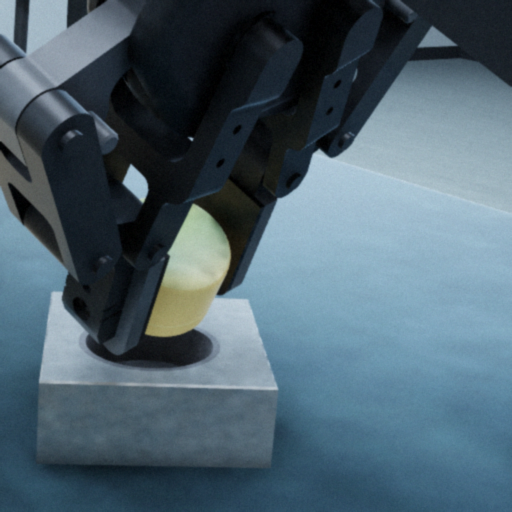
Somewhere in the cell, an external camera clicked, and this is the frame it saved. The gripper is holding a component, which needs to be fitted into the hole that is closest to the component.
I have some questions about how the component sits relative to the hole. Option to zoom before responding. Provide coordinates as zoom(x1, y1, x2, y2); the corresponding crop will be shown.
zoom(40, 150, 260, 370)
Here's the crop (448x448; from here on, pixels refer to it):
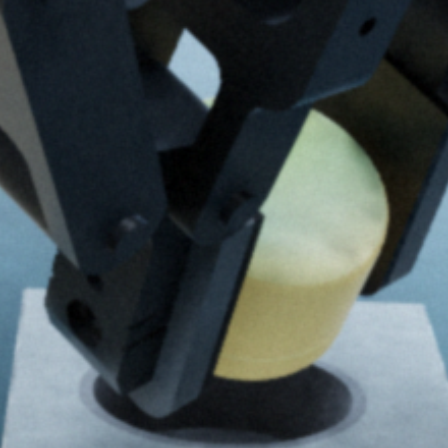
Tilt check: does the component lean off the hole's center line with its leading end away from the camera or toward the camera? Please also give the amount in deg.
away, 34 degrees
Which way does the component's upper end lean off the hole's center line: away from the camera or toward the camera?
toward
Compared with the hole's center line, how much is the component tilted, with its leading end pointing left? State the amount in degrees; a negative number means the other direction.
14
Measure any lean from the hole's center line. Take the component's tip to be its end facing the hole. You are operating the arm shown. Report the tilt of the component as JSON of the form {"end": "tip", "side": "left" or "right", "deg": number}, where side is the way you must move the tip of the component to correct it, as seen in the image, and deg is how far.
{"end": "tip", "side": "right", "deg": 14}
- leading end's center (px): x=230, y=279
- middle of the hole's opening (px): x=223, y=392
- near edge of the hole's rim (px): x=220, y=444
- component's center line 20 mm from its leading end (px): x=274, y=189
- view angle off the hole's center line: 68 degrees
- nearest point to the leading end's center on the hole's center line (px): x=230, y=278
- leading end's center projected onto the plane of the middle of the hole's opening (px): x=223, y=394
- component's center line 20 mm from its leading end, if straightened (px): x=240, y=135
